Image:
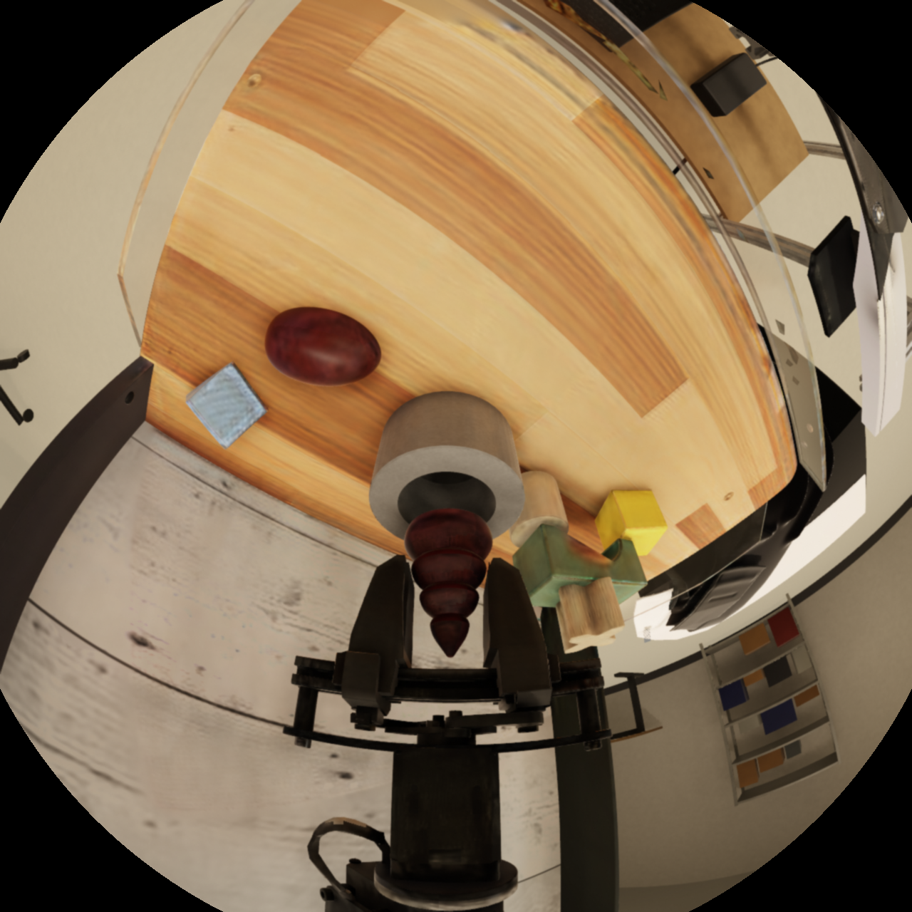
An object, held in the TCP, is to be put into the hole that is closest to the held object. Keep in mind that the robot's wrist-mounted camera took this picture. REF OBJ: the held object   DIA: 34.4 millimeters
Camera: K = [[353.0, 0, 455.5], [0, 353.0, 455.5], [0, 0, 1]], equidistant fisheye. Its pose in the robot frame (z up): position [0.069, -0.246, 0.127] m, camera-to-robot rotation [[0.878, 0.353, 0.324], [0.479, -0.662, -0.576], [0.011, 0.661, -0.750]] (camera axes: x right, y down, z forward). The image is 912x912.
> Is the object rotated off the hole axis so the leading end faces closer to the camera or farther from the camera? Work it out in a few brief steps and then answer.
If it were straight, the object would be seen about 53° from end-on
It's seen about 57° from end-on
Its back end leans 57 - 53 = 4° farther from the camera, so its leading end points closer to the camera
Answer: Closer
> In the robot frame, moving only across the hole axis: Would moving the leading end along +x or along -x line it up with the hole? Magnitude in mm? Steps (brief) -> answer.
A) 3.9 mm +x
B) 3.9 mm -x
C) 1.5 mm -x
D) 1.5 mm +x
Move right ≈ -0.6 mm, along [0.89, 0.46, 0.00]
Move farther from the camera ≈ -7.3 mm, along [0.46, -0.89, 0.00]
x: -0.6 × 0.89 + -7.3 × 0.46 = -3.9 mm
Answer: B
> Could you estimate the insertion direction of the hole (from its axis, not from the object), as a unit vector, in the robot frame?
[0.00, 0.00, -1.00]
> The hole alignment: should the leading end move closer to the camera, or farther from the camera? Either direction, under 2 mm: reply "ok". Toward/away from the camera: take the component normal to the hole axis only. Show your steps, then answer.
Leading end at (448, 527), hole at (446, 507)
Gap along the axis ≈ 4.6 mm
Pushed straight in, it lands at (448, 518)
Its miss has a component of 11.4 px farther from the camera
Scale that way ≈ 1.57 px/mm
Offset = 11.4 / 1.57 = 7.3 mm
Answer: Closer
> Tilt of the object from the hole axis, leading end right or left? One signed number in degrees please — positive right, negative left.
-1
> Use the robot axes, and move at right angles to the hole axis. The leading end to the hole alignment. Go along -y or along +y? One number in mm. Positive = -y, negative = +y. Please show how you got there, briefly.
Move right ≈ -0.6 mm, along [0.89, 0.46, 0.00]
Move farther from the camera ≈ -7.3 mm, along [0.46, -0.89, 0.00]
y: -0.6 × 0.46 + -7.3 × -0.89 = 6.2 mm
Answer: -6.2
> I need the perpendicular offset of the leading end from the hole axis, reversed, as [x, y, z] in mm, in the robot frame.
[-3.9, 6.2, 0.0]
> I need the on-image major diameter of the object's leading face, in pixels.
75 px
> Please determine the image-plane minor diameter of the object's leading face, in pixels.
41 px
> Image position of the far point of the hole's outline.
(446, 535)
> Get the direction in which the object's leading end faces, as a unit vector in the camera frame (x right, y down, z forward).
[-0.02, -0.71, 0.70]
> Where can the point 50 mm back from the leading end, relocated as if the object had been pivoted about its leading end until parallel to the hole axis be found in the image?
(448, 647)
